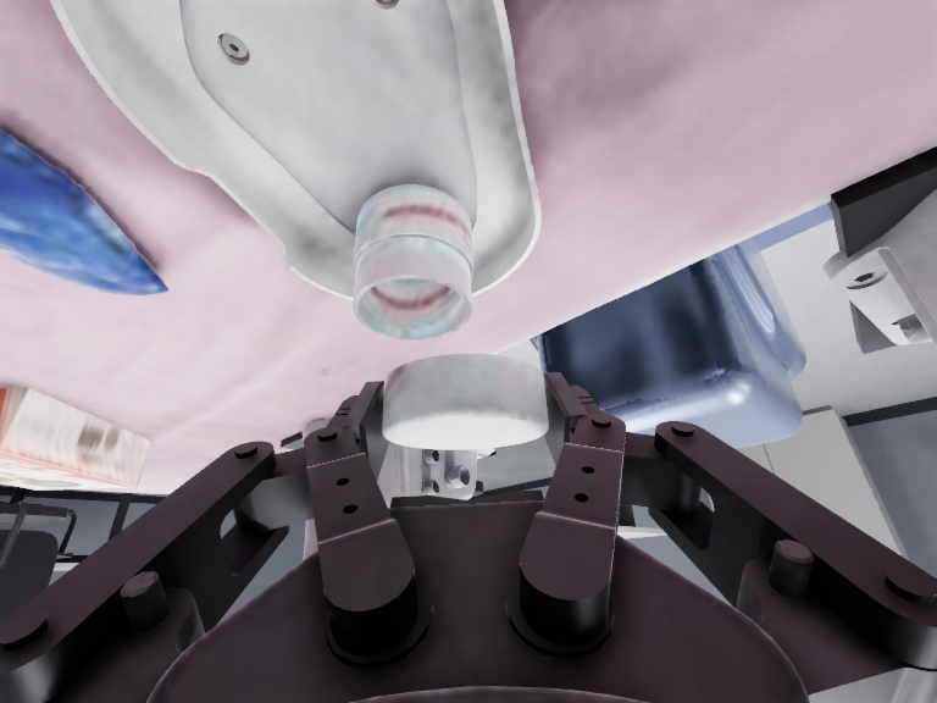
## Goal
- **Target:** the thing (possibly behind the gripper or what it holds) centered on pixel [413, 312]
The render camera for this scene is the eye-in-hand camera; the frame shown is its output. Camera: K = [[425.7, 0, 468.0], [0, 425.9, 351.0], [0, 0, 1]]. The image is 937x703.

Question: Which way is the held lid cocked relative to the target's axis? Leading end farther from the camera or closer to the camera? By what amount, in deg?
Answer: Closer, 5°
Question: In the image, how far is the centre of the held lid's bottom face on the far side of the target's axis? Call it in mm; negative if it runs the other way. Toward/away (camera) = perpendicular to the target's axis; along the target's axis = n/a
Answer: -1
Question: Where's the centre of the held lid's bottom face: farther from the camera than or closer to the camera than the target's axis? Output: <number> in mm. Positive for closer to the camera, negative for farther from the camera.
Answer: 1
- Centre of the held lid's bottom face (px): [464, 382]
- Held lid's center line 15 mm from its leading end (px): [465, 424]
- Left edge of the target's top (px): [352, 312]
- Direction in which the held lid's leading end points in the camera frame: [-0.03, -0.92, 0.38]
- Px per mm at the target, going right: 2.6
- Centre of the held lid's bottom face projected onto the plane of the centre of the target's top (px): [461, 310]
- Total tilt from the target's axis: 5°
